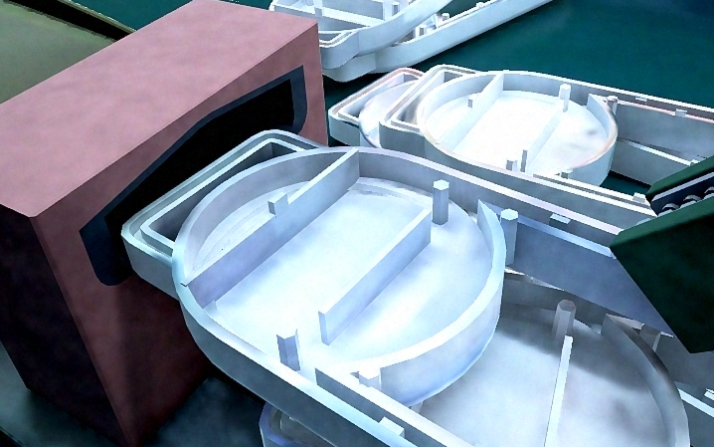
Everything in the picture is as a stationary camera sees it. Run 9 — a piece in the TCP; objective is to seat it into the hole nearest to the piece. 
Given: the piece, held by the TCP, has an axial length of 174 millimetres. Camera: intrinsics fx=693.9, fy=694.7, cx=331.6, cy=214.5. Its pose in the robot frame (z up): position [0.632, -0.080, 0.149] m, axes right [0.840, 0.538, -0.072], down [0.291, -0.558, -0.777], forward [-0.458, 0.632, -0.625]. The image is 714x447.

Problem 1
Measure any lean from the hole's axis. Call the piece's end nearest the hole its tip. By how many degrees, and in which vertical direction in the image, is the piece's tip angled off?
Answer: 4° up
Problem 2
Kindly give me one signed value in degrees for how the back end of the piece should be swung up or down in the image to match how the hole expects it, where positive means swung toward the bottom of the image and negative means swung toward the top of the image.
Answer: -4°
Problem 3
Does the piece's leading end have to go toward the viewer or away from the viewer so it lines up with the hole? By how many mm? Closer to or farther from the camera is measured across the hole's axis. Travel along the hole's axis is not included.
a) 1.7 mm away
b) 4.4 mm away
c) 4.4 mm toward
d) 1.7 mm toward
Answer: b
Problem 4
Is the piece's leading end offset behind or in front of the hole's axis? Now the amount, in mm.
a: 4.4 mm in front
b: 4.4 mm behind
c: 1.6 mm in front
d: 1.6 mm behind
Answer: a
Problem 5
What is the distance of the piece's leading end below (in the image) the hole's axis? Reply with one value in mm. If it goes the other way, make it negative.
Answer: 7.9
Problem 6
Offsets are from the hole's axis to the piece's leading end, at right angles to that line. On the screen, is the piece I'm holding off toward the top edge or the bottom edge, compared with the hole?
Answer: bottom
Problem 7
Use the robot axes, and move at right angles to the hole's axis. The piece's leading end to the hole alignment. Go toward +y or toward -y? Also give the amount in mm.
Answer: +y, 8.7 mm
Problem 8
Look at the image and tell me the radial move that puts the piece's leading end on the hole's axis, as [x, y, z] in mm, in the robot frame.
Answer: [0.0, 8.7, 2.5]
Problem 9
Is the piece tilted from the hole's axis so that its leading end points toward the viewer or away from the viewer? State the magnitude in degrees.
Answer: Away, 4°
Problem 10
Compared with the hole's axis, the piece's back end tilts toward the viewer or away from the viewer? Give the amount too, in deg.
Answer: Toward, 4°
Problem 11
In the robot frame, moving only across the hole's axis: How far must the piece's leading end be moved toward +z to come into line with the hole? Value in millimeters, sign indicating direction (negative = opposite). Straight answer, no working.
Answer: 2.5
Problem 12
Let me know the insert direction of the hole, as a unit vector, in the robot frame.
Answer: [-1.00, 0.00, 0.00]
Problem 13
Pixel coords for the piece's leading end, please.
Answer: (201, 191)
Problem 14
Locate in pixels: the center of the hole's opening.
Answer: (213, 159)
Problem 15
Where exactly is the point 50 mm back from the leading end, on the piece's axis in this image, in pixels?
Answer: (380, 277)
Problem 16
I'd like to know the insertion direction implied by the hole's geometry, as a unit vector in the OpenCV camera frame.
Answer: [-0.84, -0.29, 0.46]
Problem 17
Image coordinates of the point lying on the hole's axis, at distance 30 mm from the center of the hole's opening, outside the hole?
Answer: (319, 195)
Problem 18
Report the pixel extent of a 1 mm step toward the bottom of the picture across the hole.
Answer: 4.2
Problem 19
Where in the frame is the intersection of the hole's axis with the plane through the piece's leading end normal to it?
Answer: (223, 163)
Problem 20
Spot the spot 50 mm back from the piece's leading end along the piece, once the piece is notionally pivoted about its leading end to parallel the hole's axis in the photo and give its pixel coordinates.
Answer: (394, 262)
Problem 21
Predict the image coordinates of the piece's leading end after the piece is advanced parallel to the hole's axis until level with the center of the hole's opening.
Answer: (190, 188)
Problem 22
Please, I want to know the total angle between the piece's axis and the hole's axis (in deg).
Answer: 6°
